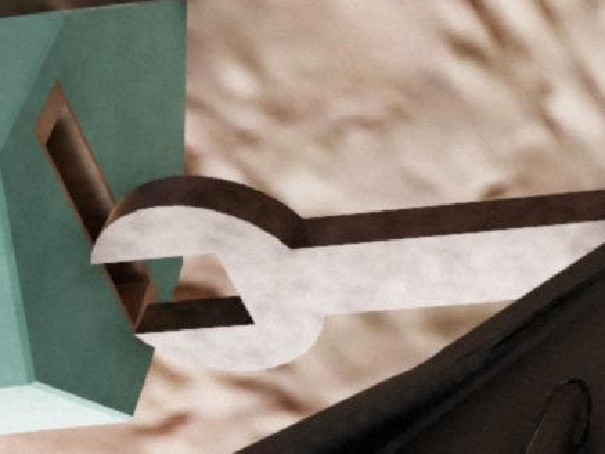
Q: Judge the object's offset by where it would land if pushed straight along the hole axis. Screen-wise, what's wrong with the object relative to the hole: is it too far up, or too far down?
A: It's too far down on the screen.
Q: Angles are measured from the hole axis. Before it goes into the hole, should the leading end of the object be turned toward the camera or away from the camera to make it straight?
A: toward
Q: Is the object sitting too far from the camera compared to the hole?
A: No
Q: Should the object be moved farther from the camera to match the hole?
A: Yes
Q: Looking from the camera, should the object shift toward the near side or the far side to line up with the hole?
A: Far side
